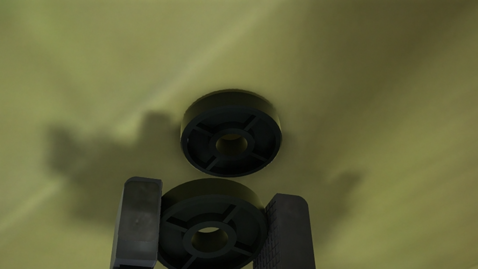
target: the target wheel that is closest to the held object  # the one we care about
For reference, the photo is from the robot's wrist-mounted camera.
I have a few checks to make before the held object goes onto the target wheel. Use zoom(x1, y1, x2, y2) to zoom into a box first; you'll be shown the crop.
zoom(100, 19, 350, 269)
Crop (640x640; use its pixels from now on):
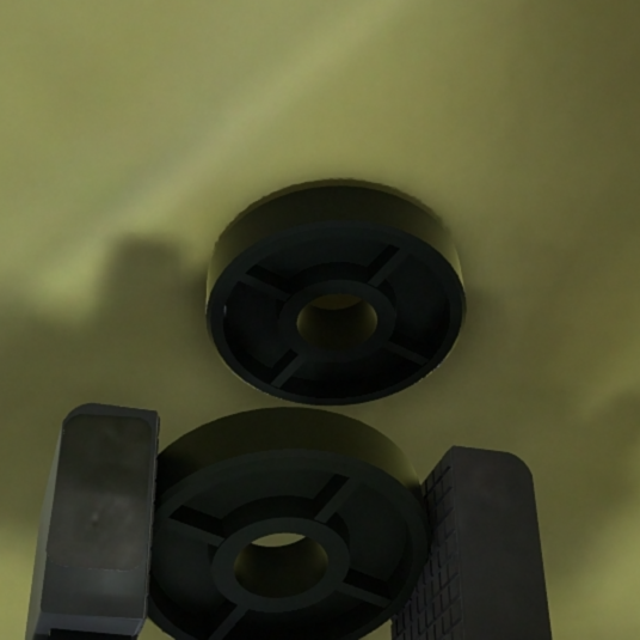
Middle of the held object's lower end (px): (275, 515)
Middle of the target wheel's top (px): (337, 322)
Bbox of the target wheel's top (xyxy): [206, 223, 466, 408]
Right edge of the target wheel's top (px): (467, 316)
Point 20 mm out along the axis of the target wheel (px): (348, 477)
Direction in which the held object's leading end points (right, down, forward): [-0.12, -0.59, 0.80]
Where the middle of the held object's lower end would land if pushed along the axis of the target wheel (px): (272, 340)

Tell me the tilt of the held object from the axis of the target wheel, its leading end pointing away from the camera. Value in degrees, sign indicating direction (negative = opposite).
7

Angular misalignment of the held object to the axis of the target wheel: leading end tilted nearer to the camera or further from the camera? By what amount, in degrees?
Further, 7 degrees

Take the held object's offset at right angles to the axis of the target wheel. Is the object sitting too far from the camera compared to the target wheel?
Yes
